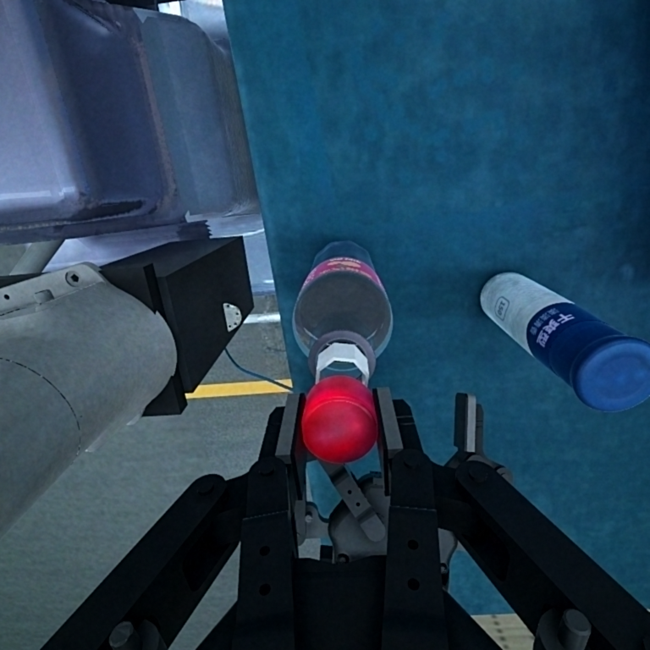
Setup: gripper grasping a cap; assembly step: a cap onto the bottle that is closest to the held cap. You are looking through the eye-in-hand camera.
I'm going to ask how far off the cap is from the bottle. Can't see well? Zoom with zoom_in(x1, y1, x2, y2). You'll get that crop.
zoom_in(240, 330, 390, 480)
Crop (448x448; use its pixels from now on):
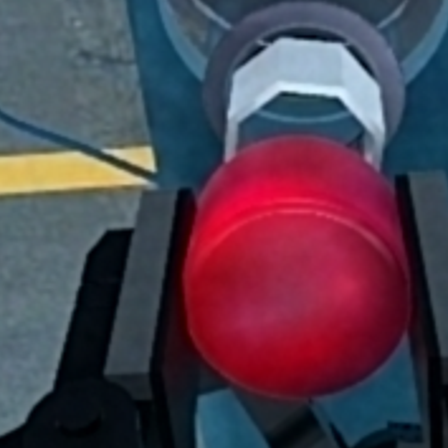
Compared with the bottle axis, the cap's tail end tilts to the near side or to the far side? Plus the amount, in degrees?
5.1° to the near side
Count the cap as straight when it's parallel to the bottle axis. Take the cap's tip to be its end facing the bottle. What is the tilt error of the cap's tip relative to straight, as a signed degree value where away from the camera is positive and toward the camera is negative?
+5.1°
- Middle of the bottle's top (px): (302, 154)
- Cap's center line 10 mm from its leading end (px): (297, 268)
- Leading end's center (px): (298, 233)
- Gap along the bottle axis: 0.7 cm
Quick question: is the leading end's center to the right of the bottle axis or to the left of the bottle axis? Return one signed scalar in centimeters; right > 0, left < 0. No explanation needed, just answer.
0.0
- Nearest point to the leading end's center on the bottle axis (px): (302, 178)
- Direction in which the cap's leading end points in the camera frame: [0.05, -0.26, 0.96]
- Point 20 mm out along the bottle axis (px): (302, 229)
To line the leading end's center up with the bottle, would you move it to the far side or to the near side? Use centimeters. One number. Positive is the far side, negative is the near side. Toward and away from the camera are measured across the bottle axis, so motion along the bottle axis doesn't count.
-0.9
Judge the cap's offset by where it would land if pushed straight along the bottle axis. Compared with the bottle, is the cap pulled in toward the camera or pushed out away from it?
Pushed out
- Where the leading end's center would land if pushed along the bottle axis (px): (298, 208)
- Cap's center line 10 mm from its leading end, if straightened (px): (297, 274)
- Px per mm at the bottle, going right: 6.9
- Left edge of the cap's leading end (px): (194, 230)
